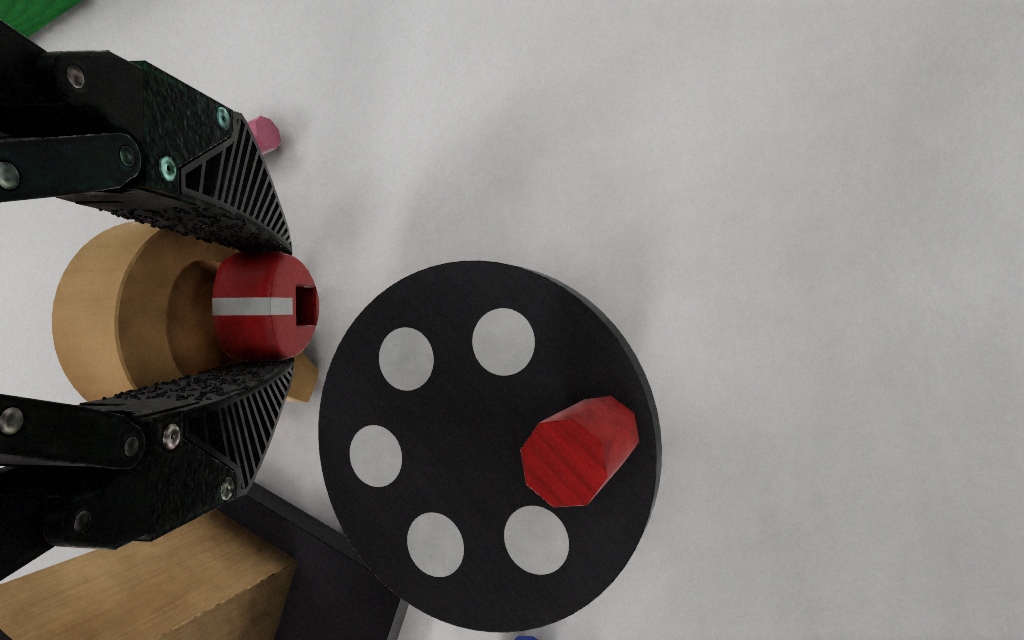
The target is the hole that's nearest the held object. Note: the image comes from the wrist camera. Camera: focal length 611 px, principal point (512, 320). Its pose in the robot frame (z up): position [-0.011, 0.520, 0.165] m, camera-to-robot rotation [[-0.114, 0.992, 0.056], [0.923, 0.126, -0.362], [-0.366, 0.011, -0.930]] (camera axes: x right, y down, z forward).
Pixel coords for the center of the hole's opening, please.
(217, 322)

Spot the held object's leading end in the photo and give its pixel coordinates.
(240, 306)

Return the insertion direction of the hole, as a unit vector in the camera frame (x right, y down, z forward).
[-0.93, -0.01, 0.37]

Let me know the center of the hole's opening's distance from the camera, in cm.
21.0 cm

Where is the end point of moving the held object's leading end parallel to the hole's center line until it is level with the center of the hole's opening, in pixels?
(224, 306)

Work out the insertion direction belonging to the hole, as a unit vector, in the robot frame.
[0.12, -0.99, 0.00]

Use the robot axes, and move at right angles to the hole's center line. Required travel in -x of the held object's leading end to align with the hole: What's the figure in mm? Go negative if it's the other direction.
-4.8

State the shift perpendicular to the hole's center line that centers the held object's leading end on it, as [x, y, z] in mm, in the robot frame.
[4.8, 0.6, 2.9]

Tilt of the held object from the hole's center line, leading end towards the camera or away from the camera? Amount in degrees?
14° towards

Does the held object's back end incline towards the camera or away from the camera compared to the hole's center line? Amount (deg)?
14° away

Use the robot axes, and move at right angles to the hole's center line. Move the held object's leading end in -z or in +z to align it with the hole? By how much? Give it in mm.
2.9 mm +z

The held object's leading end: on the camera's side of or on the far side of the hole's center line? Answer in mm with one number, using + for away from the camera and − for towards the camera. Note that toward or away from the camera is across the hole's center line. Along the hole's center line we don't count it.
+2.9

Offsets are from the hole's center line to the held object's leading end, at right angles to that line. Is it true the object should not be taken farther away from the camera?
Yes

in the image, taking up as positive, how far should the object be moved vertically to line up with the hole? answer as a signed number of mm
-4.8 mm
